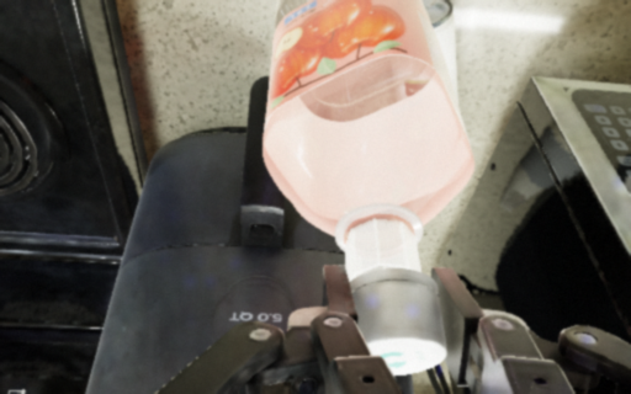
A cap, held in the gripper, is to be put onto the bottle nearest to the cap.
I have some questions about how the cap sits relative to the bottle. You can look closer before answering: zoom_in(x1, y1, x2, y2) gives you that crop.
zoom_in(340, 230, 500, 390)
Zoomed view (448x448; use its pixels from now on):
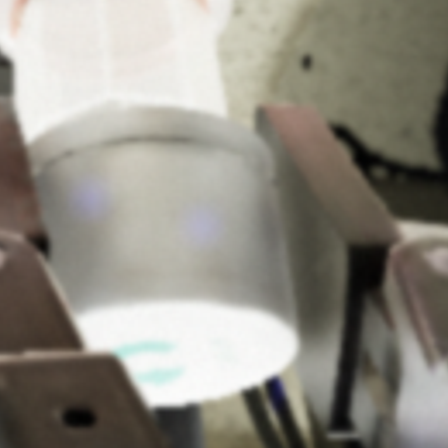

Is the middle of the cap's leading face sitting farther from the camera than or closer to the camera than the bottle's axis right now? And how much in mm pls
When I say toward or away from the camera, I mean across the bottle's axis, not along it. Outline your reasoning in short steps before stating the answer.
Leading end at (139, 171), bottle at (123, 153)
Gap along the axis ≈ 4.3 mm
Pushed straight on, it lands at (135, 141)
Its miss has a component of 11.2 px closer to the camera
Scale that way ≈ 4.55 px/mm
Offset = 11.2 / 4.55 = 2.5 mm
So: 2.5 mm closer

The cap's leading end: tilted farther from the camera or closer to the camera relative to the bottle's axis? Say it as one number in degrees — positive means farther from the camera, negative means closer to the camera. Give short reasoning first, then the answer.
If it were straight, the cap would be seen about 58° from end-on
It's seen about 62° from end-on
Its back end leans 62 - 58 = 4° farther from the camera, so its leading end points closer to the camera
So: -4

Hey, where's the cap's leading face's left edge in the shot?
(8, 183)

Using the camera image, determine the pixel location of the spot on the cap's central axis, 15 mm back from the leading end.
(153, 290)

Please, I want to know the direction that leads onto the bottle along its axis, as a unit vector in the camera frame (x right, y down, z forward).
[-0.01, -0.72, 0.69]

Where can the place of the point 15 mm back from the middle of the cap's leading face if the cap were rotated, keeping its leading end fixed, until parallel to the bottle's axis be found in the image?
(153, 286)

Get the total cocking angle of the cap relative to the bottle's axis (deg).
4
